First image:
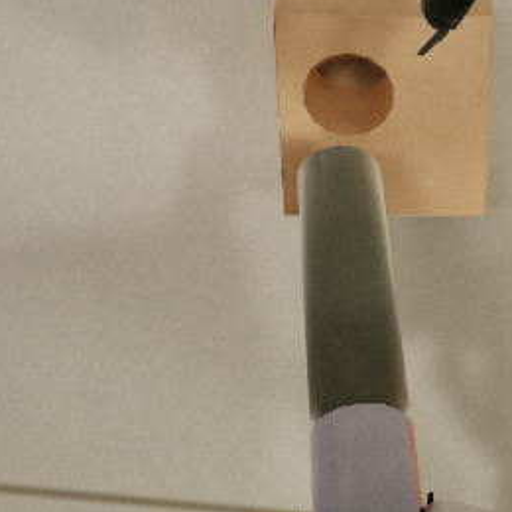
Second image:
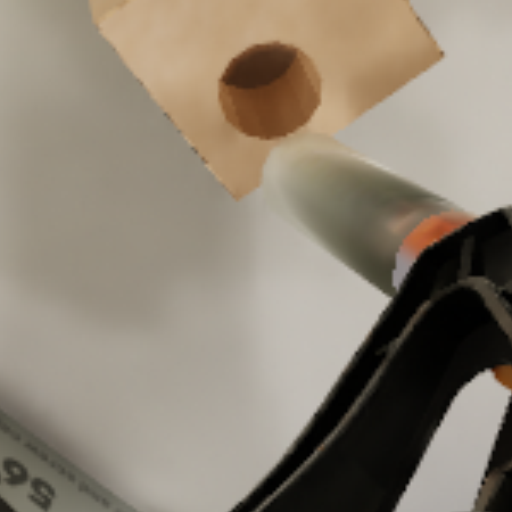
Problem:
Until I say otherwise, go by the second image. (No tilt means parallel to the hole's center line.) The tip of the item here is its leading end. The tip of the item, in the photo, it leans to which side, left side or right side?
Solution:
left
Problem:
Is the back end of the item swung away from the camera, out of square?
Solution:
No
